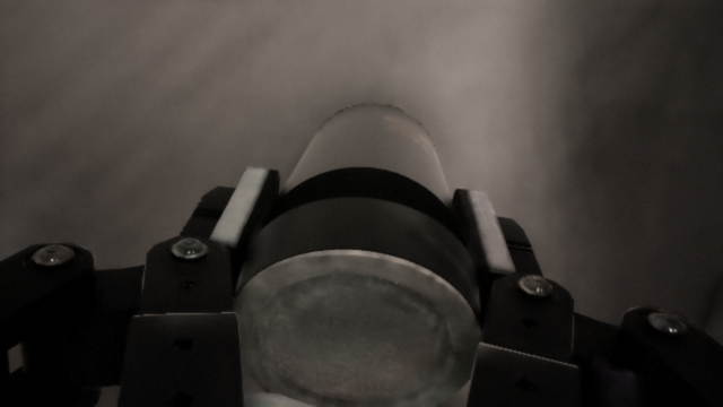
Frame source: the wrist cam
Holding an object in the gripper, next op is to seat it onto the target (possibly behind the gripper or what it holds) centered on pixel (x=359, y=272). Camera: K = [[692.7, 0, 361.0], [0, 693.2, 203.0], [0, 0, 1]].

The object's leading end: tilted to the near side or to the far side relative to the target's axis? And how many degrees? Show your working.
Leading end at (359, 288)
10 mm back along its center line: (353, 333)
If it were straight, that would be at (356, 312)
The difference has a component of 22.4 px to the far side
At about 5.67 px/mm, that's 22.4 / 5.67 = 4.0 mm
Its tail end leans asin(4.0 / 10) = 24° that way, so its leading end points to the near side
Answer: 24° to the near side

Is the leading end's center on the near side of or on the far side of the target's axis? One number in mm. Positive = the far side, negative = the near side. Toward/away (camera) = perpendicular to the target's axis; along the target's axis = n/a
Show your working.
Leading end at (359, 288), target at (359, 272)
Gap along the axis ≈ 8.8 mm
Pushed straight on, it lands at (361, 270)
Its miss has a component of 2.5 px to the near side
Scale that way ≈ 5.02 px/mm
Offset = 2.5 / 5.02 = 0.5 mm
Answer: -0.5
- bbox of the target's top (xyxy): [251, 166, 468, 370]
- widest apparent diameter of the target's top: 217 px
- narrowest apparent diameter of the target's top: 199 px
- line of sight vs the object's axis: 46°
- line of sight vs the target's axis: 21°
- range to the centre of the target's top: 13.0 cm
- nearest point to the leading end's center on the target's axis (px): (356, 291)
